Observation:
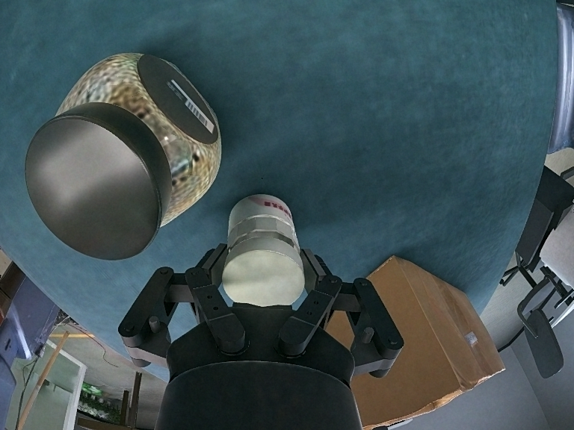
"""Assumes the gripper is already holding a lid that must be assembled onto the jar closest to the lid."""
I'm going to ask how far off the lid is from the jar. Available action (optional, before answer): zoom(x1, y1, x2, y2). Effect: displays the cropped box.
zoom(210, 190, 340, 320)
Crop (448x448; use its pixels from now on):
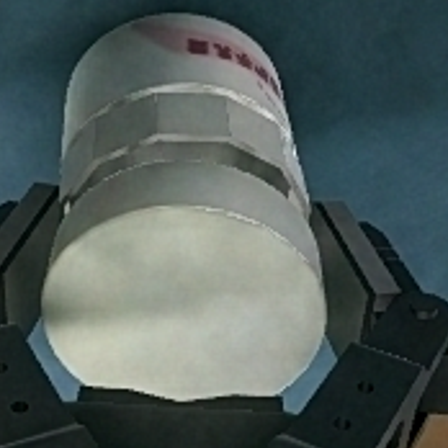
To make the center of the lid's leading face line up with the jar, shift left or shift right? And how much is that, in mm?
0.3 mm right
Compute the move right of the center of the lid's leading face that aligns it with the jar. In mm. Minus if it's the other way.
0.3
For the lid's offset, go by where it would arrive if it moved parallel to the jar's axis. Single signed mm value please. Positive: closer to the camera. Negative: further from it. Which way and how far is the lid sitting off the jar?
-4.4
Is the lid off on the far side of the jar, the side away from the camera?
Yes
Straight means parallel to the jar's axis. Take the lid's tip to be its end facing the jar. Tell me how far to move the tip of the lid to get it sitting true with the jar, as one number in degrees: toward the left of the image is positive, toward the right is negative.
5°
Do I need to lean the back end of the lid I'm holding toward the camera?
No.
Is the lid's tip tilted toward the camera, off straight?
No.
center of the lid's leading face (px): (185, 270)
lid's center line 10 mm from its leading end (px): (184, 303)
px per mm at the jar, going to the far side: 3.5
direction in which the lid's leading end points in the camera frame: [-0.04, -0.46, 0.89]
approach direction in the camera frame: [-0.13, -0.58, 0.80]
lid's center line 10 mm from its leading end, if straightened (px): (189, 308)
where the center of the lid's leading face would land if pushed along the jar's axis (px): (183, 246)
